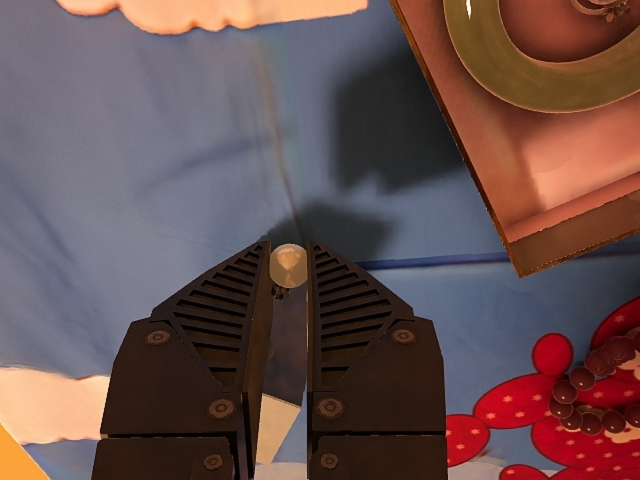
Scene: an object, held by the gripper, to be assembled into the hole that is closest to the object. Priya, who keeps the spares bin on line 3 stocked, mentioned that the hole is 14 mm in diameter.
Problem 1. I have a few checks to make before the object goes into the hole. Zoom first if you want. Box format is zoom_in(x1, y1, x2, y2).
zoom_in(180, 230, 370, 420)
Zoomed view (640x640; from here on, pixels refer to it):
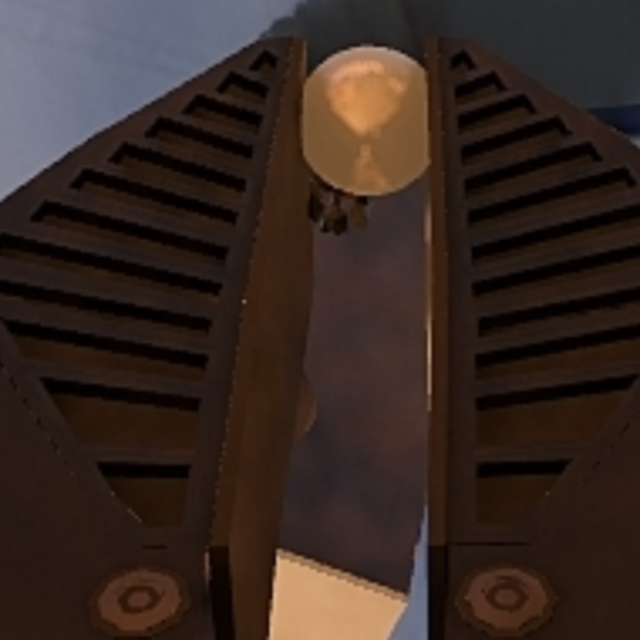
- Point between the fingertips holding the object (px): [367, 172]
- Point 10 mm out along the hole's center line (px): [279, 323]
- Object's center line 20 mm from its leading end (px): [386, 81]
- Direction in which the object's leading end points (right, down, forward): [-0.33, 0.74, 0.59]
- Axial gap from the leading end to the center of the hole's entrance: 0.0194 m
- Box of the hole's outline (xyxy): [181, 339, 316, 448]
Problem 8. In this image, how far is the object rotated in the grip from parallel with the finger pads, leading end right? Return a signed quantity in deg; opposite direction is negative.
-18
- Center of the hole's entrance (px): [249, 392]
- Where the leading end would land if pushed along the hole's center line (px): [264, 366]
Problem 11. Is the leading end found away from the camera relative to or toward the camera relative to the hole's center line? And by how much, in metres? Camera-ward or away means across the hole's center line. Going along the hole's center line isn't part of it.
Away, 0.0040 m
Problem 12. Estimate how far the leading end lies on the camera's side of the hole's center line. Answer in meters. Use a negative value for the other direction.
-0.0040
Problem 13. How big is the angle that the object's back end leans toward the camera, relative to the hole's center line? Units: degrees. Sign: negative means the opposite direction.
5
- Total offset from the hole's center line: 0.0040 m
